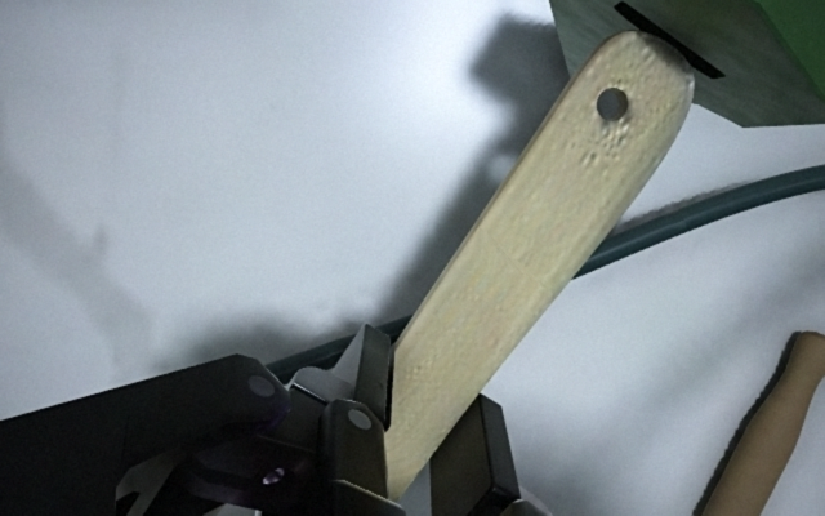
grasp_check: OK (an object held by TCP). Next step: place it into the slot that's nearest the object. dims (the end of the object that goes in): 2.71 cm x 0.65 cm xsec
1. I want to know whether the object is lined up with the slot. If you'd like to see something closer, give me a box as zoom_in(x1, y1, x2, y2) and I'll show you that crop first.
zoom_in(355, 0, 825, 470)
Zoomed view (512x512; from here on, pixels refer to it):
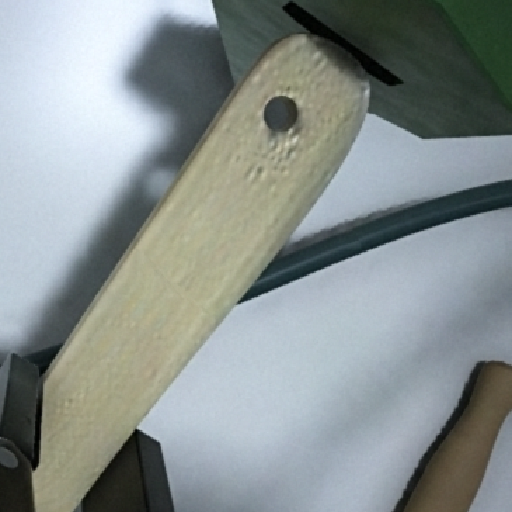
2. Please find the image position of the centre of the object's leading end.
(339, 49)
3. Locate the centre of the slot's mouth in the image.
(340, 45)
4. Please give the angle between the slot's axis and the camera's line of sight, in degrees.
73 deg
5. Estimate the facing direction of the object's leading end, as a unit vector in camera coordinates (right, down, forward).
[0.55, -0.82, -0.13]
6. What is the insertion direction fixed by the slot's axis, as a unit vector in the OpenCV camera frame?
[0.55, -0.82, -0.14]
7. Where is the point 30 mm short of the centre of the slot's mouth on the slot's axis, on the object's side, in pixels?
(257, 164)
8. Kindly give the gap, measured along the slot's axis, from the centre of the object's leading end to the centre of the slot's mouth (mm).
2.2 mm
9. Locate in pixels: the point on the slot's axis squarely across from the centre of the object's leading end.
(334, 54)
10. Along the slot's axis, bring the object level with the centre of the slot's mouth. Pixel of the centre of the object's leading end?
(346, 40)
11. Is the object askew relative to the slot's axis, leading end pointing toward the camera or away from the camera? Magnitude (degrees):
away, 1 deg
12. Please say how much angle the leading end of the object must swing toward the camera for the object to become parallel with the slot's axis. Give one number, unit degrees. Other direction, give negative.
1
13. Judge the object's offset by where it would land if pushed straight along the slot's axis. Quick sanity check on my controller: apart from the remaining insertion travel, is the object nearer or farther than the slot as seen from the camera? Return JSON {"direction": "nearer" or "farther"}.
{"direction": "nearer"}
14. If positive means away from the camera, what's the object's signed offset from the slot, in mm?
-4.4 mm
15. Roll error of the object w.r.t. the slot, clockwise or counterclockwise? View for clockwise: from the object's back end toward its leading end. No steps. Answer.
clockwise
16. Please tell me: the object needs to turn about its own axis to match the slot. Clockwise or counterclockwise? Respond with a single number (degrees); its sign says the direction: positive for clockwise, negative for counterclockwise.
-5
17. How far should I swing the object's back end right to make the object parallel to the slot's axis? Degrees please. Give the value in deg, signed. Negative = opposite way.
0
